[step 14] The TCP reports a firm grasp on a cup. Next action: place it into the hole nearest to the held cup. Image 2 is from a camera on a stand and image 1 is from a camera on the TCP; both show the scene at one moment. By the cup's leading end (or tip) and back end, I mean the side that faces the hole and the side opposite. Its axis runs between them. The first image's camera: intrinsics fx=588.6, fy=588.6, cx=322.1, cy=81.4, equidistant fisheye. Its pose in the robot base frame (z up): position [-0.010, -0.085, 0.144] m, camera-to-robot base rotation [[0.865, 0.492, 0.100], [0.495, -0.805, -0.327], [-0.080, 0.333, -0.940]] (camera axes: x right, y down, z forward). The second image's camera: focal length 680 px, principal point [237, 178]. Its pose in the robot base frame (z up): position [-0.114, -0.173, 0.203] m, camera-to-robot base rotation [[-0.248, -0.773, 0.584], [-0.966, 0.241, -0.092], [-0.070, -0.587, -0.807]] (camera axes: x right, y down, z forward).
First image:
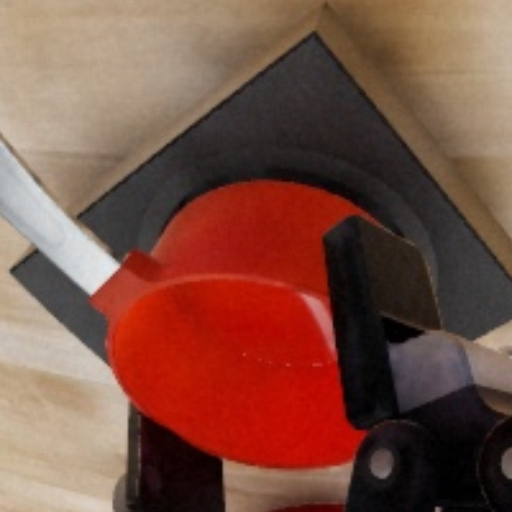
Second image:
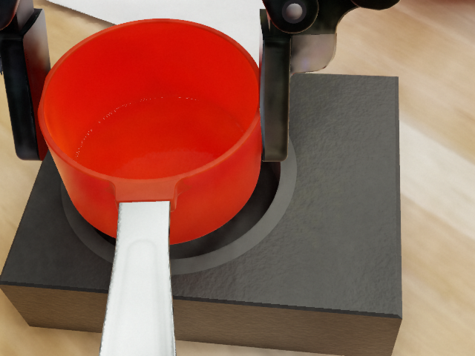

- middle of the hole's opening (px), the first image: [283, 283]
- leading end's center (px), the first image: [283, 283]
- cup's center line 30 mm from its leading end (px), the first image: [258, 380]
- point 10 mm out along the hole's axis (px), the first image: [277, 309]
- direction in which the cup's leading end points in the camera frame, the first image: [0.11, -0.37, 0.92]
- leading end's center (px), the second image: [164, 165]
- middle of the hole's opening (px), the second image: [178, 169]
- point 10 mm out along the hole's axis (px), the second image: [173, 150]
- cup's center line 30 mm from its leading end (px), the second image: [152, 99]
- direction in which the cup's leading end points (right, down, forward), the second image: [0.02, 0.60, 0.80]
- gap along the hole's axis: 5.3 mm
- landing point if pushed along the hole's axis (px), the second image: [166, 175]
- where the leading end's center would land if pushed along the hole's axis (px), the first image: [286, 270]
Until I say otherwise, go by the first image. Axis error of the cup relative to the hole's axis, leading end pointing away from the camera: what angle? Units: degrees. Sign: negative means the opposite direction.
-3
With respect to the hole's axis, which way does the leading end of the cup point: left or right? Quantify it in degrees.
right, 1°
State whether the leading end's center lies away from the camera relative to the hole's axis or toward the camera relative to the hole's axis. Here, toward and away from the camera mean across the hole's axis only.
toward
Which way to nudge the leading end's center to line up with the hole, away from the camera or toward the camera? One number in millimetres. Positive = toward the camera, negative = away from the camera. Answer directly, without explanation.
-4.3
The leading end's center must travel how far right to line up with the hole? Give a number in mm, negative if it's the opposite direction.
0.0
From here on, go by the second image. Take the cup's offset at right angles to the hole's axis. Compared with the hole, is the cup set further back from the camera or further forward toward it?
Further forward
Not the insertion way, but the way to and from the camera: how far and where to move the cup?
1.3 mm farther from the camera
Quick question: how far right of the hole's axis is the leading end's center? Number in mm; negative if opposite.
-4.1
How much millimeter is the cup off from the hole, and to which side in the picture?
4.1 mm to the left
